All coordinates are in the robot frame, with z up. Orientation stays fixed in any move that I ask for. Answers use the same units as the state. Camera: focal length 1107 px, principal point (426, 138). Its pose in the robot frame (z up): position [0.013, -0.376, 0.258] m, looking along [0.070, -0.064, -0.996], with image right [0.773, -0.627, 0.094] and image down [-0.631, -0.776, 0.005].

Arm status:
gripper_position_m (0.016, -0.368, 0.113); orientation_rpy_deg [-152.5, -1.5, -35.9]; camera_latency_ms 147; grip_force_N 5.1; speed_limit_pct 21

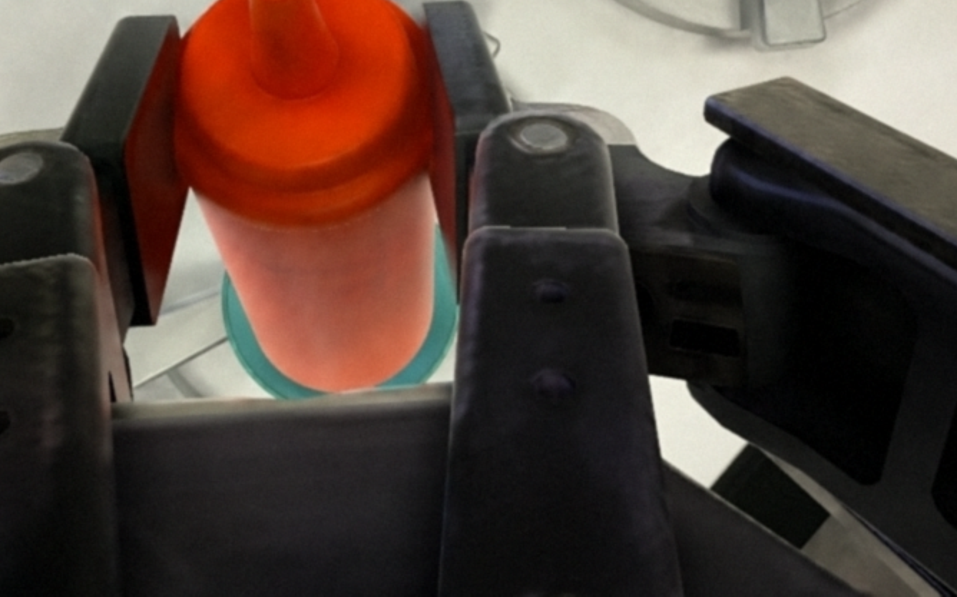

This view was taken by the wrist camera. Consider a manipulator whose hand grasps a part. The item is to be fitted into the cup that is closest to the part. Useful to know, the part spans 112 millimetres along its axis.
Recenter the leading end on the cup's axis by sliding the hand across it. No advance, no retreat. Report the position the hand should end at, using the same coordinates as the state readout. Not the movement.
(0.016, -0.369, 0.113)
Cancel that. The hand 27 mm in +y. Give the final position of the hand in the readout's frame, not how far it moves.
(0.016, -0.341, 0.113)
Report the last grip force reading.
5.1 N
